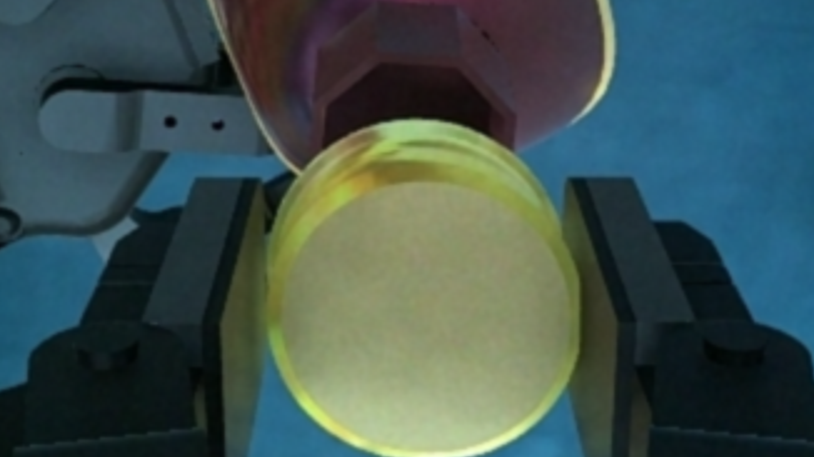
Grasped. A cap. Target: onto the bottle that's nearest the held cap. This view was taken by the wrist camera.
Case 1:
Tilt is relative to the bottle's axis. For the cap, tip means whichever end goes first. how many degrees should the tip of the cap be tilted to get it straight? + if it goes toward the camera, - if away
+15°
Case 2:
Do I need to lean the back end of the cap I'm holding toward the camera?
No.
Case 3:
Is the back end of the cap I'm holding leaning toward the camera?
Yes.
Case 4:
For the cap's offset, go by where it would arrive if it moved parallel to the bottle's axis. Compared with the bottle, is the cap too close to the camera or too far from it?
Too far
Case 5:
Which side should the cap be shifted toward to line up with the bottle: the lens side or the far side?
the lens side
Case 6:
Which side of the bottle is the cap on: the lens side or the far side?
the far side
